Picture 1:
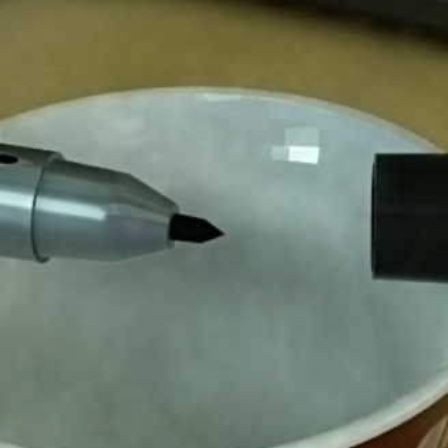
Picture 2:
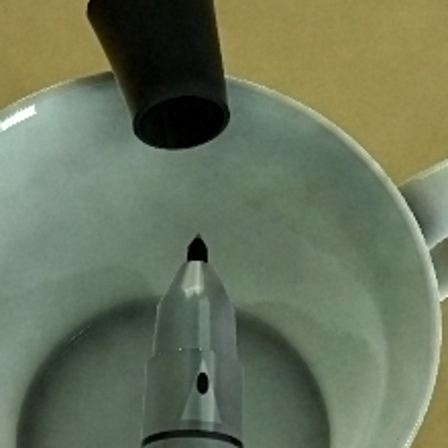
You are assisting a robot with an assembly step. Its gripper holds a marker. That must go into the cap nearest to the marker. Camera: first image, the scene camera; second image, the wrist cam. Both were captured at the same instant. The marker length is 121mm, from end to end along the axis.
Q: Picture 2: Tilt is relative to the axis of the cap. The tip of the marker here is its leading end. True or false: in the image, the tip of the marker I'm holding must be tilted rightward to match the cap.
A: False
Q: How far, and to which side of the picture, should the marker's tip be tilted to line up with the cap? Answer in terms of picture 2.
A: 10° to the left
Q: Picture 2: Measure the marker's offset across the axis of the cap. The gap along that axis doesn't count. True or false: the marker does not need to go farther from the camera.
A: True
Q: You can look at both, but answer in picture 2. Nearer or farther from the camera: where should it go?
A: nearer
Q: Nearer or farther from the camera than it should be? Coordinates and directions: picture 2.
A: farther
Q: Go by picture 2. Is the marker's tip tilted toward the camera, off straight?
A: No.
